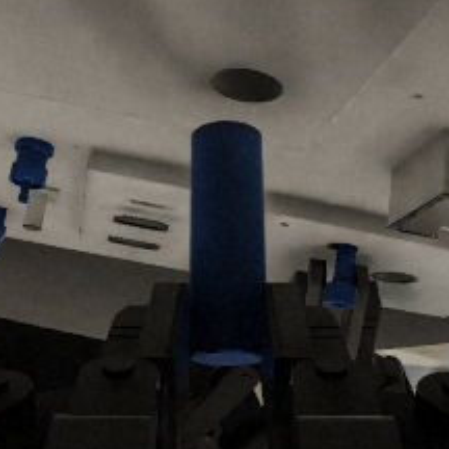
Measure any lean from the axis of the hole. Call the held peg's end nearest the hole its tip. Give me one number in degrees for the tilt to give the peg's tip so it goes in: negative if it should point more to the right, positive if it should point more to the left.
-8°
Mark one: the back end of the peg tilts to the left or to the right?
right
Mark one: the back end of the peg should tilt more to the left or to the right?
left
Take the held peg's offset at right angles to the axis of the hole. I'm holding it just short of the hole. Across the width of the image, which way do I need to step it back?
To the right.
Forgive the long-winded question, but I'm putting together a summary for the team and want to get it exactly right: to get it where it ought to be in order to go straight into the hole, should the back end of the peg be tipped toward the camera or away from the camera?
Away
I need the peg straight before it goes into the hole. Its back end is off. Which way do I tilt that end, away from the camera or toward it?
Away from the camera.
